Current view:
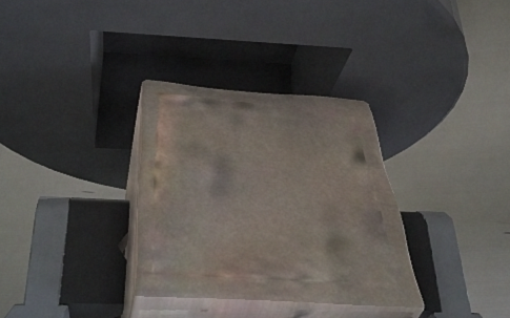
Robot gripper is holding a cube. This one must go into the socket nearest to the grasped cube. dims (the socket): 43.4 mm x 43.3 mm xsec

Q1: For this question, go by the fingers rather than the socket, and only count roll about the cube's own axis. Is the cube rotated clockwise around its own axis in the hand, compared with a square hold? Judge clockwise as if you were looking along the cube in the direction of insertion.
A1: yes
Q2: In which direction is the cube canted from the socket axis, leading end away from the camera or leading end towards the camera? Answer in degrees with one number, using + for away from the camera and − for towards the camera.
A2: 15
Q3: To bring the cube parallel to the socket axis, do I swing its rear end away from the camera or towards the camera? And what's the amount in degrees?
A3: away, 15 degrees
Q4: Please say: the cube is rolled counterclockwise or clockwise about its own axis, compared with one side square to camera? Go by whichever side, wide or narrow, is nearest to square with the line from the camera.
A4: clockwise
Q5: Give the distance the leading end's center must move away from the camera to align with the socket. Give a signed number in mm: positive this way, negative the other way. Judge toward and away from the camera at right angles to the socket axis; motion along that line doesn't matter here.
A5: -7
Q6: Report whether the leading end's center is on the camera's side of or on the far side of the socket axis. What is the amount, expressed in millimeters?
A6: far side, 7 mm
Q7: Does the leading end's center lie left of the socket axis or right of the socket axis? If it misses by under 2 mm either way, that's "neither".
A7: right
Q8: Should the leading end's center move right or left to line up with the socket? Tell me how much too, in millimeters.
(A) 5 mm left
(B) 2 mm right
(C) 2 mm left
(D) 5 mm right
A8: A
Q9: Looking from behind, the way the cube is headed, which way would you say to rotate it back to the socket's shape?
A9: Counterclockwise.
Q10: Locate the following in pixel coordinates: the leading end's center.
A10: (236, 162)
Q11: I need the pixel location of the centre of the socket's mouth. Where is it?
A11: (209, 103)
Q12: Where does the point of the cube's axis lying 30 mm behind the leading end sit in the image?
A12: (249, 308)
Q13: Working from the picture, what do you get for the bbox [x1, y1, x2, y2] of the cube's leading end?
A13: [121, 77, 369, 229]
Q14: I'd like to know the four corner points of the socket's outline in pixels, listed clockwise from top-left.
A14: (89, 30), (353, 48), (297, 157), (94, 147)
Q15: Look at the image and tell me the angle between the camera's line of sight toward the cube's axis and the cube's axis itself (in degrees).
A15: 51 degrees
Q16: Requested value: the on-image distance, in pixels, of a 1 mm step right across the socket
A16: 5.3
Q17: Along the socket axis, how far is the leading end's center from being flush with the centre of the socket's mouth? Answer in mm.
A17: 9 mm
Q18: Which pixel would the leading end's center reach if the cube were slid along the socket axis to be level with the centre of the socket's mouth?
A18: (235, 120)
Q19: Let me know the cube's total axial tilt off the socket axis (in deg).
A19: 15 degrees
